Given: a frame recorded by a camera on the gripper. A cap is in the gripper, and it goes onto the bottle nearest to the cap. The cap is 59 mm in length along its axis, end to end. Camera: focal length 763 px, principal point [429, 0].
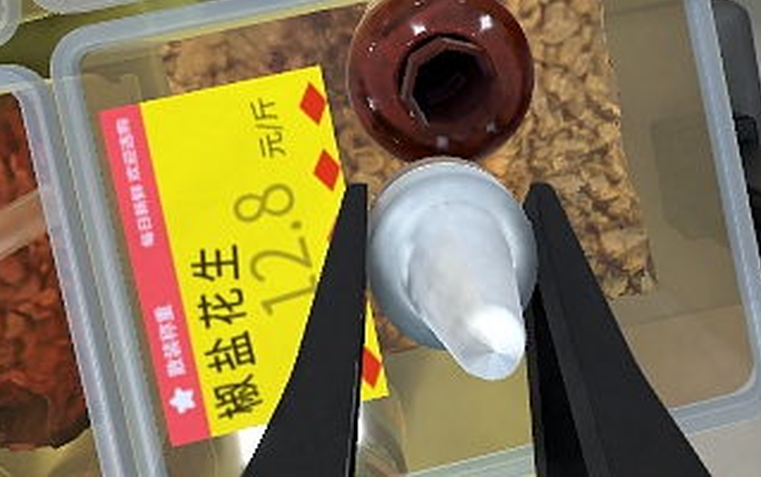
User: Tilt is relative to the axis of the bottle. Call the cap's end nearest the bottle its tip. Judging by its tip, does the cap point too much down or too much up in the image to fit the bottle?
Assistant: down

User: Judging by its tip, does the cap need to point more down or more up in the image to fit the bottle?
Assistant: up

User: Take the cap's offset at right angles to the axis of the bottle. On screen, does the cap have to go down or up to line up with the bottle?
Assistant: Up

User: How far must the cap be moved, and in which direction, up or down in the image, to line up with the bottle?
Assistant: 20.9 mm up

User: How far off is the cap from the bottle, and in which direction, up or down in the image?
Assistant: 20.9 mm down

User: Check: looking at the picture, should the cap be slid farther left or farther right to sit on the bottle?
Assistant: Farther right

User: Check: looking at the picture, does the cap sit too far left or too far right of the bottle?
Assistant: Too far left

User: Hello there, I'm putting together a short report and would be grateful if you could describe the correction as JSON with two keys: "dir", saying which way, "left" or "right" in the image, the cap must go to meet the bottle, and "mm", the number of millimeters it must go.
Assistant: {"dir": "right", "mm": 5.8}
